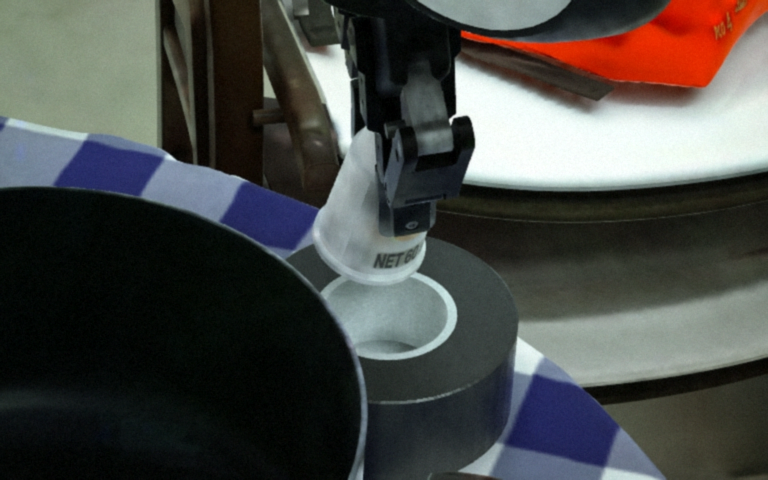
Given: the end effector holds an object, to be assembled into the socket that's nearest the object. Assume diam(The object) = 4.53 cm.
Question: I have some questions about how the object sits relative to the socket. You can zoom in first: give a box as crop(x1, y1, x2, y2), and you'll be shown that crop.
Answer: crop(190, 140, 490, 440)
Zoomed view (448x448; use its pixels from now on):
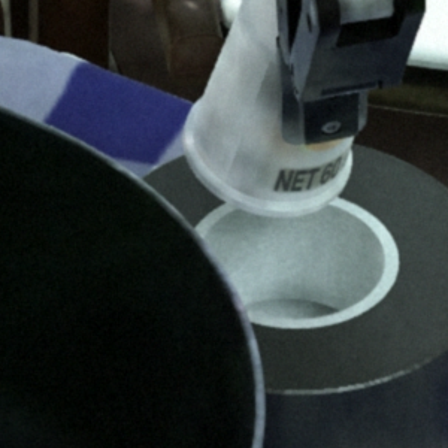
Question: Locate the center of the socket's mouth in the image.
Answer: x=292, y=257
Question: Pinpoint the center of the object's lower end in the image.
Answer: x=265, y=152
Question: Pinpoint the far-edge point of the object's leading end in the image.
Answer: x=271, y=90
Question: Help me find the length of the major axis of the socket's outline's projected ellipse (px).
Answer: 186 px
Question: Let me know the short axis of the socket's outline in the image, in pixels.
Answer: 120 px
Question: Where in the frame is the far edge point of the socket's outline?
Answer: x=294, y=198
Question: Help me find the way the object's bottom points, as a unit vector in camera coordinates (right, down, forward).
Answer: [-0.23, 0.65, 0.73]
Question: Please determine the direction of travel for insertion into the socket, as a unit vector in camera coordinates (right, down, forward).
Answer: [-0.03, 0.78, 0.62]
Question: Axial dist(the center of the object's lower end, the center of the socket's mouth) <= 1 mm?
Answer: no
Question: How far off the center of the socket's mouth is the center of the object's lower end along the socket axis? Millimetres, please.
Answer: 28.2 mm
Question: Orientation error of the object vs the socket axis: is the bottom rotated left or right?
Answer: left
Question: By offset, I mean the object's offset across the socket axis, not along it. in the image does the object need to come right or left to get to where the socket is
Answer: right
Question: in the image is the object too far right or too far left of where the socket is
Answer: too far left
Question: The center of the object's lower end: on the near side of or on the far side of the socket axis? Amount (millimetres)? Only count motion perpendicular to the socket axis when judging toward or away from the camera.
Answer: far side, 9.0 mm
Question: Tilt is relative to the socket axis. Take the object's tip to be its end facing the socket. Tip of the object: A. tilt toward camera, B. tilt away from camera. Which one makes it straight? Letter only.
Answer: A
